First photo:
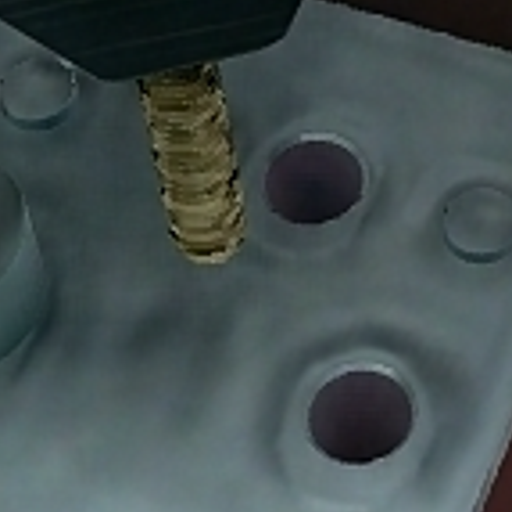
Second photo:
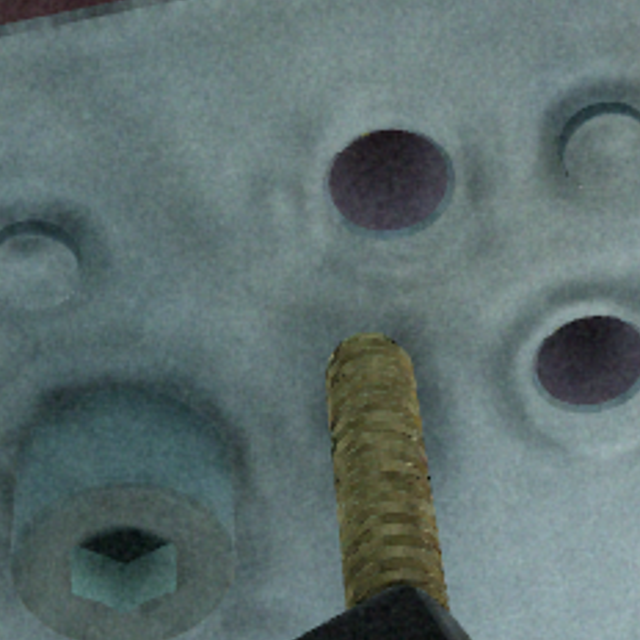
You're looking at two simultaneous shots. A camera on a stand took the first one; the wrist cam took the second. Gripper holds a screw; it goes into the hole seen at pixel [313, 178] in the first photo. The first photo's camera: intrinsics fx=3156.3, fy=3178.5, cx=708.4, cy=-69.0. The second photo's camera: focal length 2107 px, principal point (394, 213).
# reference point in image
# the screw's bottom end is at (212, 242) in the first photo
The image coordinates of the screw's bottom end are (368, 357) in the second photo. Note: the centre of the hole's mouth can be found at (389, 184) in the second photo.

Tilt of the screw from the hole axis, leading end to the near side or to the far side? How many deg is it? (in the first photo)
near side, 2.0°
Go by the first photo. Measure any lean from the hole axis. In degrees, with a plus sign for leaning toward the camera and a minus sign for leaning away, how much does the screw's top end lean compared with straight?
-2.0°
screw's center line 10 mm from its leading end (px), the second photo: (382, 472)
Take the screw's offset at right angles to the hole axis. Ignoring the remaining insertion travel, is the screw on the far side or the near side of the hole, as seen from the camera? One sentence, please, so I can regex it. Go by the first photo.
It is on the near side.
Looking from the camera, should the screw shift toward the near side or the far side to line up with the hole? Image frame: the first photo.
Far side
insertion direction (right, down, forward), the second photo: [-0.10, -0.55, 0.83]
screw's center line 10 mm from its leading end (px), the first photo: (194, 151)
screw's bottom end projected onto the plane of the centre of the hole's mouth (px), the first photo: (218, 272)
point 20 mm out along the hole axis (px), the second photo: (431, 418)
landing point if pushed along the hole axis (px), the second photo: (362, 319)
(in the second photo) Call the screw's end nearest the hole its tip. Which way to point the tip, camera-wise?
Toward the camera.
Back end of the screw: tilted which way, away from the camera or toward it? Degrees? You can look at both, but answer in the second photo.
Toward the camera, 1.8°
